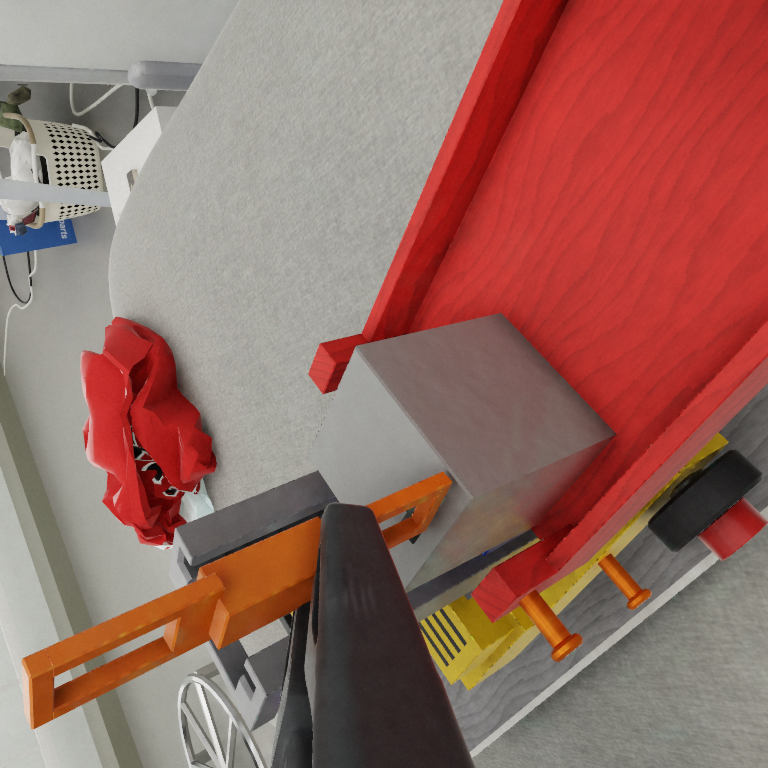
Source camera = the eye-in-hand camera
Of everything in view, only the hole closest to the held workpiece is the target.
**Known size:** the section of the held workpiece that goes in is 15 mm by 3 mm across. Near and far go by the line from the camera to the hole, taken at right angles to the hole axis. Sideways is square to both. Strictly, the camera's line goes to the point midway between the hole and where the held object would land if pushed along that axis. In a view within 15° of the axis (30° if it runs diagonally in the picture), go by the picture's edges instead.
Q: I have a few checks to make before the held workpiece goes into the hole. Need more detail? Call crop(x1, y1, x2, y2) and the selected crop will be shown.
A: crop(190, 360, 570, 740)
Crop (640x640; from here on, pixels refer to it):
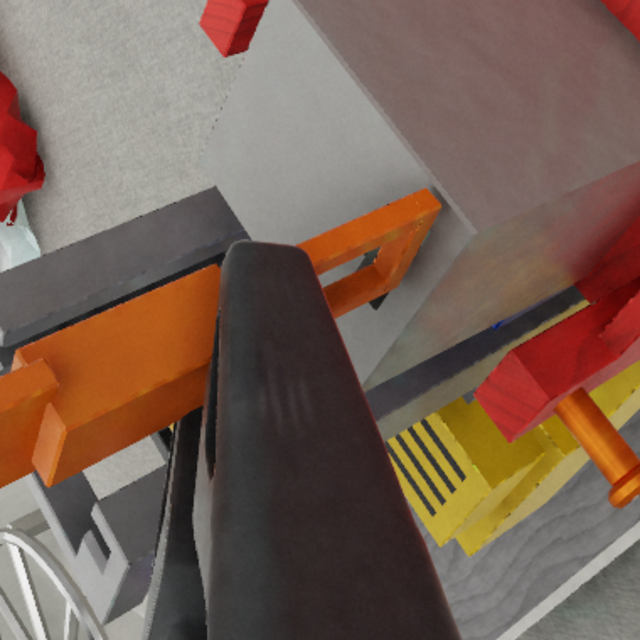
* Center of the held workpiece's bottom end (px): (412, 238)
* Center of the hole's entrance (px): (389, 255)
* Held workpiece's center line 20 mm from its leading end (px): (273, 304)
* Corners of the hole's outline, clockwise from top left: (405, 194), (432, 230), (375, 312), (351, 277)
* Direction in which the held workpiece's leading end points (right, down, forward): [0.75, -0.24, 0.62]
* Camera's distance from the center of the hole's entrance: 14.4 cm
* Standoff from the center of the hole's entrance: 1 mm
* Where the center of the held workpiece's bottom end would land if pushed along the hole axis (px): (418, 235)
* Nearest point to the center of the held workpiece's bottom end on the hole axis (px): (384, 257)
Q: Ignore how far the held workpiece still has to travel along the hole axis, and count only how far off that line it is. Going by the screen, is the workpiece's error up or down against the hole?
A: The error is up on the screen.
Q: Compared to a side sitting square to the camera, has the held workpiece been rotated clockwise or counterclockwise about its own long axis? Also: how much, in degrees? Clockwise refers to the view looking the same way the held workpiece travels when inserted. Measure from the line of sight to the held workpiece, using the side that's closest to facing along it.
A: 24 degrees counterclockwise
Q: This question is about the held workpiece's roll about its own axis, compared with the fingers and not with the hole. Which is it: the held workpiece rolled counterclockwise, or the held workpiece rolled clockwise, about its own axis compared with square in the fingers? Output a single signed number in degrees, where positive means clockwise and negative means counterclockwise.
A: 1
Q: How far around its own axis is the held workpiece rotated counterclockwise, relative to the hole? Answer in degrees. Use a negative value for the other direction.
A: 4
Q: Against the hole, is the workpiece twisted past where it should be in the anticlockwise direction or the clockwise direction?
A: anticlockwise
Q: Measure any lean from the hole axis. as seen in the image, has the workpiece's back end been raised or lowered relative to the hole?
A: it's been lowered.
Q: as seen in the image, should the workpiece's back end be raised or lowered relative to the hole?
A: it should be raised.
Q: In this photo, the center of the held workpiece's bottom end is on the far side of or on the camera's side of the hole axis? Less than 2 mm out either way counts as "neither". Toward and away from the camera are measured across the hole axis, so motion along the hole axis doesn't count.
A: Camera's side
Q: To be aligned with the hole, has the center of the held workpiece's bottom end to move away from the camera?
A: Yes
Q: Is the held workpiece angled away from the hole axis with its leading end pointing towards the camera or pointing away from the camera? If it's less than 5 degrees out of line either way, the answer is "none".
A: none
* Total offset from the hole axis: 6 mm
